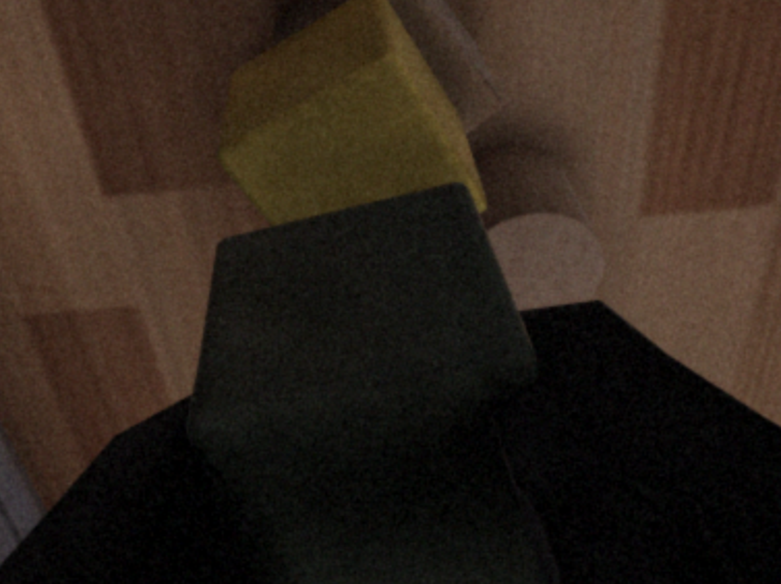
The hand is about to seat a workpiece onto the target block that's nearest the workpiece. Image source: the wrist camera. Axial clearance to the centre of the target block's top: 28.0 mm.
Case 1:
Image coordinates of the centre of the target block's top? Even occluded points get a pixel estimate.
(355, 185)

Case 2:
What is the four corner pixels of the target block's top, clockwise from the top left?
(210, 158), (391, 50), (492, 210), (325, 296)

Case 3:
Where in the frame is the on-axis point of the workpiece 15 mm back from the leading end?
(378, 410)

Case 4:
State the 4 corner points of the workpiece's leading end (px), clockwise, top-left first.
(210, 235), (468, 176), (505, 390), (284, 435)

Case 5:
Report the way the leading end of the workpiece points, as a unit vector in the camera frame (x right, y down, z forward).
[-0.04, -0.50, 0.86]

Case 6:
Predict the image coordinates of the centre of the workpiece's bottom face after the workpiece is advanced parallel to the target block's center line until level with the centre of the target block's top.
(355, 185)

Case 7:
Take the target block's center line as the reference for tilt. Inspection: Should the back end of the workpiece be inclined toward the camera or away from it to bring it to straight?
The back end should be inclined 5° away from the camera.

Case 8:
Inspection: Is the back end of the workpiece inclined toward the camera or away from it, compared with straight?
The back end is inclined 5° toward the camera.

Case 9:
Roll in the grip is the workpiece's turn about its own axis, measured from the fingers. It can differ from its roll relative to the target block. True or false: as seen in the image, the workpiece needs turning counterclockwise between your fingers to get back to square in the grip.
True

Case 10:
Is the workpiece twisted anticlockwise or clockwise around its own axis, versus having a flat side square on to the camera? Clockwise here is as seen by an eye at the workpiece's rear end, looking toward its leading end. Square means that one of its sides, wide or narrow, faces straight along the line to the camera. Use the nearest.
anticlockwise

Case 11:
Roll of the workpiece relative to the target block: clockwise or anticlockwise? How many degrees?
clockwise, 19°

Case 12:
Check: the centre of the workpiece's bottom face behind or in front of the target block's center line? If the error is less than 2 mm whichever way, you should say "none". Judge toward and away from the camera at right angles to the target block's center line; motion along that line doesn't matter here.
none

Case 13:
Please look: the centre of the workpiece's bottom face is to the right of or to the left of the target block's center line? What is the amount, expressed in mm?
0 mm
